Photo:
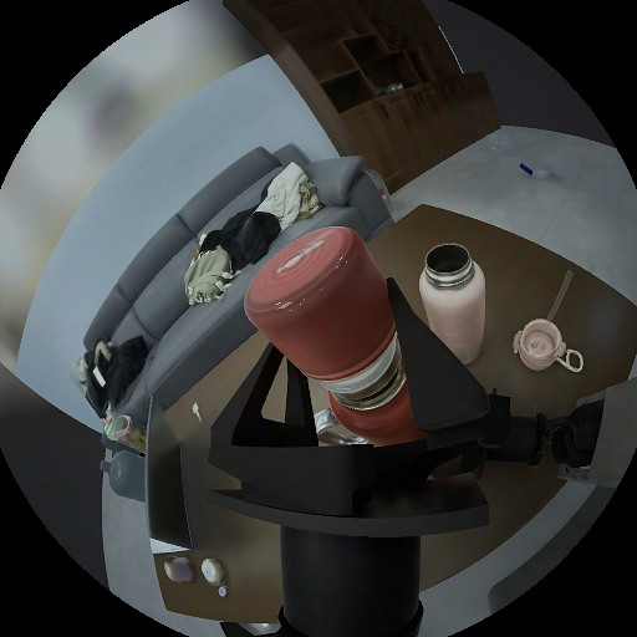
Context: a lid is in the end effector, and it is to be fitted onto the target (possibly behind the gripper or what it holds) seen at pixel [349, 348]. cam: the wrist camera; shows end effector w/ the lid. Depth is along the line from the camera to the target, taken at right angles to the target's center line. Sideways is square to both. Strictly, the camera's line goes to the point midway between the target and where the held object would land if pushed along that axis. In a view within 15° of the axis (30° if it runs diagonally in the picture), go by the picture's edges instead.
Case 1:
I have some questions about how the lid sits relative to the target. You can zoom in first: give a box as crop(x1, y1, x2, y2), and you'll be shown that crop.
crop(230, 190, 460, 420)
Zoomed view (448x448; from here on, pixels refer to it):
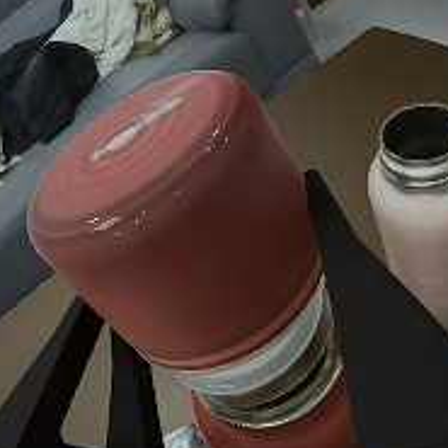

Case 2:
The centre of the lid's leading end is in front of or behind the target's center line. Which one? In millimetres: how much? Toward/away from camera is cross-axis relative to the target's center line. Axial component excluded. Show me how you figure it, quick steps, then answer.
Lower end at (221,273), target at (233,307)
Gap along the axis ≈ 8.5 mm
Pushed straight on, it lands at (233,289)
Its miss has a component of 13.9 px away from the viewer
Scale that way ≈ 2.6 px/mm
Offset = 13.9 / 2.6 = 5.3 mm
So: behind, 5.3 mm

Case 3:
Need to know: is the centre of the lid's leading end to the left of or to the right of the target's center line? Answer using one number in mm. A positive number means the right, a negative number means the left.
+3.4

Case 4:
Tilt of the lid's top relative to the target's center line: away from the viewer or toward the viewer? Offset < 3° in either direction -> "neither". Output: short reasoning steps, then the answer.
Lower end at (221,273)
30 mm back along its center line: (166,198)
If it were straight, that would be at (166,204)
The difference has a component of 5.1 px away from the viewer
At about 2.35 px/mm, that's 5.1 / 2.35 = 2.2 mm
Its top leans asin(2.2 / 30) = 4° that way, so its lower end points toward the viewer
So: away
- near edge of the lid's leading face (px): (279,344)
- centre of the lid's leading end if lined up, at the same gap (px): (220,292)
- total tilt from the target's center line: 4°
